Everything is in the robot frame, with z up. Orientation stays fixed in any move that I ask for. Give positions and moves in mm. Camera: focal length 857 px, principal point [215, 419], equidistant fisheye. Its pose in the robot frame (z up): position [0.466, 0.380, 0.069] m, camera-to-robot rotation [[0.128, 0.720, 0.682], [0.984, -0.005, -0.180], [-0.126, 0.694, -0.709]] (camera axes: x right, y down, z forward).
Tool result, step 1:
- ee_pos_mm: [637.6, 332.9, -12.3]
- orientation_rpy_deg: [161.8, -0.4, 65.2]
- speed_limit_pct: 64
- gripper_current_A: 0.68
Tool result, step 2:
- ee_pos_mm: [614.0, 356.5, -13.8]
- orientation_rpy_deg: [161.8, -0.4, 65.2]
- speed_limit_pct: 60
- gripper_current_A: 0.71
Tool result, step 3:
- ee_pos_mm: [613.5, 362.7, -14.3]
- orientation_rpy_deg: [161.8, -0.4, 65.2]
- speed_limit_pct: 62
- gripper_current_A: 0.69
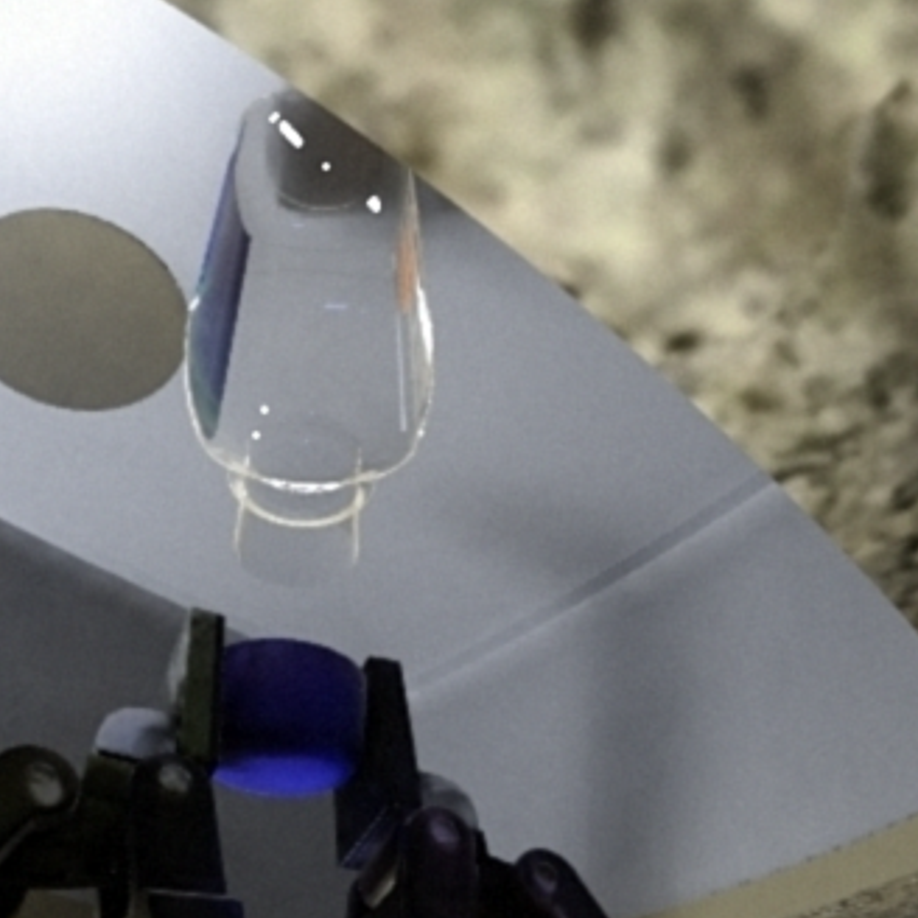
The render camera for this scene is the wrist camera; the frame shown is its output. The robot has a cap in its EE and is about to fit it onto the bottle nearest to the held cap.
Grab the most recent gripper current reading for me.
0.69 A

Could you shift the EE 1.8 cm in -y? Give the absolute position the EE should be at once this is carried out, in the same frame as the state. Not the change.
[613.5, 344.7, -14.3]
